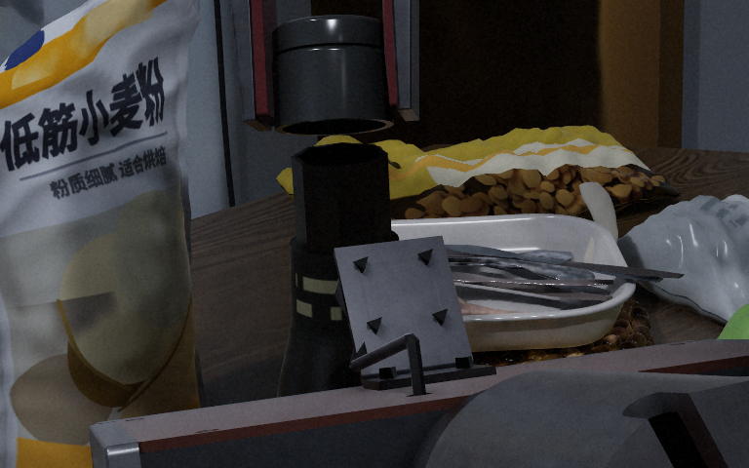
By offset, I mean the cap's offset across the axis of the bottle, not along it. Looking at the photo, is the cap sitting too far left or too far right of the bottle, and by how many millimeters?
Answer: Too far left, 1 mm
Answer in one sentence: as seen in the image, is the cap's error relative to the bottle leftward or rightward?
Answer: Its error is leftward.
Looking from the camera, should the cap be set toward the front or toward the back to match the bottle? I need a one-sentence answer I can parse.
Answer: It should be set toward the back.
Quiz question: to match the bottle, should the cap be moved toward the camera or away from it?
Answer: Away from it
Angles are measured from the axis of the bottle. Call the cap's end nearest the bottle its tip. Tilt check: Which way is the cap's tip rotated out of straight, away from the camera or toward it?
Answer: The tip is rotated 22° toward the camera.
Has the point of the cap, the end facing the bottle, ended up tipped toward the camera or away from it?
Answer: Toward the camera
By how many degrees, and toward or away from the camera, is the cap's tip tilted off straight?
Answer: 22 degrees, toward the camera.
